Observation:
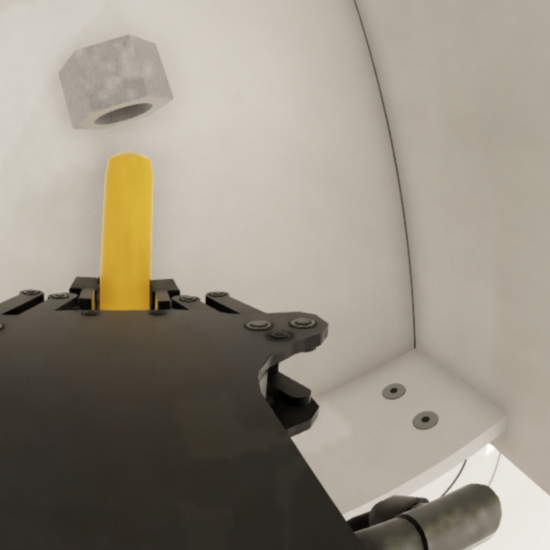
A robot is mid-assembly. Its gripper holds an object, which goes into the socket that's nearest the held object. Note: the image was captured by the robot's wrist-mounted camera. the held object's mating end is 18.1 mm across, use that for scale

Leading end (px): (130, 154)
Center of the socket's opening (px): (123, 114)
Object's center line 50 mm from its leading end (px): (125, 287)
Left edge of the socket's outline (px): (94, 123)
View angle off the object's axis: 82 deg
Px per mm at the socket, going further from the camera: 0.6
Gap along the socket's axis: 14 mm
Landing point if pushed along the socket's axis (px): (119, 118)
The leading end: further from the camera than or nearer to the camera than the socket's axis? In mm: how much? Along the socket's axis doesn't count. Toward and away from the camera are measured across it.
Further, 6 mm
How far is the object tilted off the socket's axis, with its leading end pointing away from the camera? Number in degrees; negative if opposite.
+2
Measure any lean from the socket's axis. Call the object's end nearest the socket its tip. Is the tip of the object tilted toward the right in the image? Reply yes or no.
yes
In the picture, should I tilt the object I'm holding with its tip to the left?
Yes
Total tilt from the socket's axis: 19 deg
